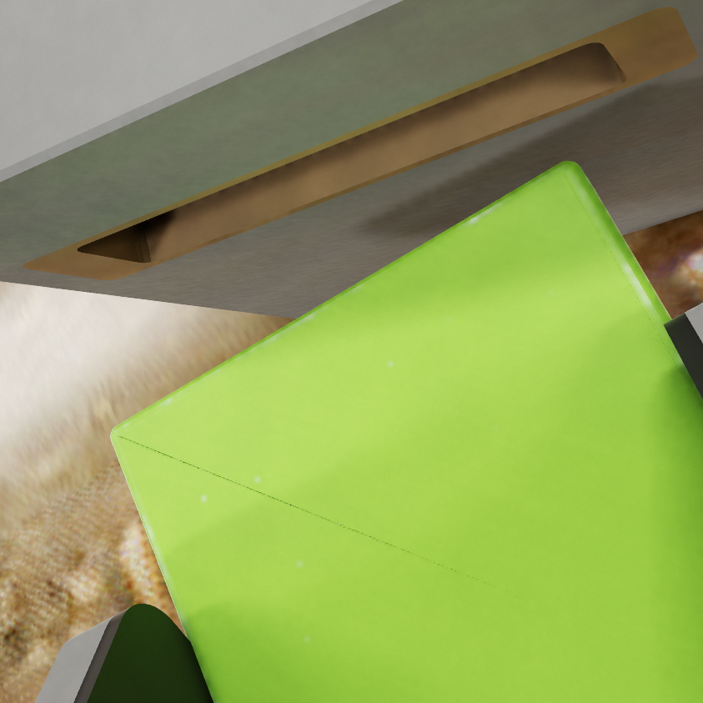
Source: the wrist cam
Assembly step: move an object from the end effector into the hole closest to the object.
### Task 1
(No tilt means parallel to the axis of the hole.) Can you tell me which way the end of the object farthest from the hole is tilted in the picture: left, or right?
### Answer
Right

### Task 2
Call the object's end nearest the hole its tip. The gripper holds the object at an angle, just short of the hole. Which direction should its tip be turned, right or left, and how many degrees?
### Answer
Right, 11 degrees

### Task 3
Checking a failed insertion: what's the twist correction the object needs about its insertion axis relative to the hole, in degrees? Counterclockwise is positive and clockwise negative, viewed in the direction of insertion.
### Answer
5°

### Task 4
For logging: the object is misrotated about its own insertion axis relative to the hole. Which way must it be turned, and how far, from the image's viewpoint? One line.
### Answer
counterclockwise 5 degrees

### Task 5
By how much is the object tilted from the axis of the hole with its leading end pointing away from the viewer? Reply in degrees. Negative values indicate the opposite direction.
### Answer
+8

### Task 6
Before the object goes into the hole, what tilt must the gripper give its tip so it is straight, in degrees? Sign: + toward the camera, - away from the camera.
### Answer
+8°

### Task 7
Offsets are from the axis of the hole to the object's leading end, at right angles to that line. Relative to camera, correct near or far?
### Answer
Near

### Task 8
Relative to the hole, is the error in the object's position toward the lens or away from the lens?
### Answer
Away from the lens

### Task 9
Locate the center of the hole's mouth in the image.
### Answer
[335, 170]

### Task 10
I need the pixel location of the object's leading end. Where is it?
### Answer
[340, 309]

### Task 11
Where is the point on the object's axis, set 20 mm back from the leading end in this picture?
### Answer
[437, 514]

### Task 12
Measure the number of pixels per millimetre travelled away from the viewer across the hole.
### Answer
3.5

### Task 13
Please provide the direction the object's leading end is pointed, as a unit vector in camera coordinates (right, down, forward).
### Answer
[-0.40, -0.86, 0.32]

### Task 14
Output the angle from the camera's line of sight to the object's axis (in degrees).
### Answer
72

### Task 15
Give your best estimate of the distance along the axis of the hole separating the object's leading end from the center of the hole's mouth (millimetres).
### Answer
11.6

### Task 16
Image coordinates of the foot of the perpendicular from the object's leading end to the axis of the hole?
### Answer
[365, 295]

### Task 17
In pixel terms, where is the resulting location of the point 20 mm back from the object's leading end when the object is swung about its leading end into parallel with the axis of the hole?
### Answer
[393, 531]

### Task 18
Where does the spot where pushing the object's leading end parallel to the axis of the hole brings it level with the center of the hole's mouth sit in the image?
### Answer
[312, 188]

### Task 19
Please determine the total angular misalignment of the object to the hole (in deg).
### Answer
14
